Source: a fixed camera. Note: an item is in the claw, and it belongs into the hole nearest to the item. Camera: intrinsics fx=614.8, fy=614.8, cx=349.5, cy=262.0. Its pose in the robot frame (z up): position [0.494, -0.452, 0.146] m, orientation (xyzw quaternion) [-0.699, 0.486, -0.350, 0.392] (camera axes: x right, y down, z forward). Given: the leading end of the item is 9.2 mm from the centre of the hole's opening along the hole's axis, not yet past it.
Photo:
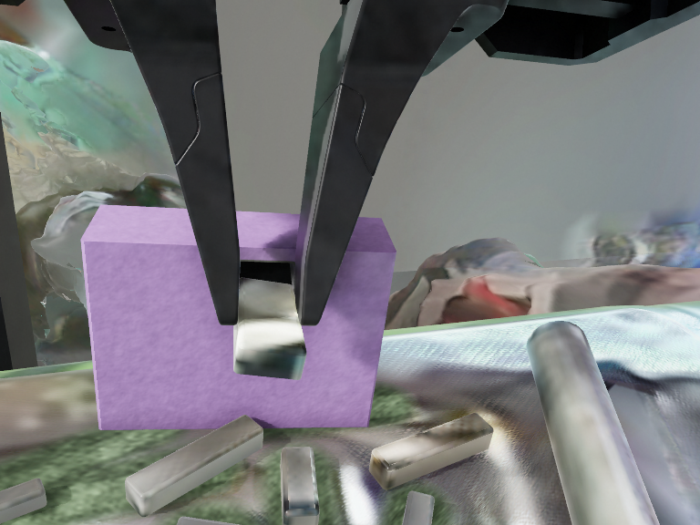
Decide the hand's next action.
Tilt the item's tail end 5 degrees away from the camera, pivoting on its leading end. Twist it 8 degrees counterclockwise, as seen from its tail end. Move the item 1 mm away from the camera. Then guide it straight in.

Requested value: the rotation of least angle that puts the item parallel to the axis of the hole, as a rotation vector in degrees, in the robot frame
[2, -4, -2]

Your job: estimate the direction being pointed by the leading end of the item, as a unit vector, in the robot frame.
[0.89, 0.44, -0.08]

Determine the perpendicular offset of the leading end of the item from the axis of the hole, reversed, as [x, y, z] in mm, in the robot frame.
[-0.1, 0.2, -1.5]

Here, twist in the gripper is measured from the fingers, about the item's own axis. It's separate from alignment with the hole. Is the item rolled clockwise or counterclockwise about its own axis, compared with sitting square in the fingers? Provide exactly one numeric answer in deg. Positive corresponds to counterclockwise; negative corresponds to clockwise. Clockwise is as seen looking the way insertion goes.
-7
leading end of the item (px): [263, 291]
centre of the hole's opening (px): [261, 279]
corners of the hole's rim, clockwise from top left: [229, 260], [295, 263], [293, 296], [228, 294]
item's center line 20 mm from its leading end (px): [267, 330]
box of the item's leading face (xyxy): [233, 275, 293, 307]
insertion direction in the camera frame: [-0.14, -0.46, 0.88]
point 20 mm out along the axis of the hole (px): [262, 320]
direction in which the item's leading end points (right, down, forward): [-0.17, -0.39, 0.91]
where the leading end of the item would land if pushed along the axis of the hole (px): [263, 274]
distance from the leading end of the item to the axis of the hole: 2 mm
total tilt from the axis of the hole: 5 degrees
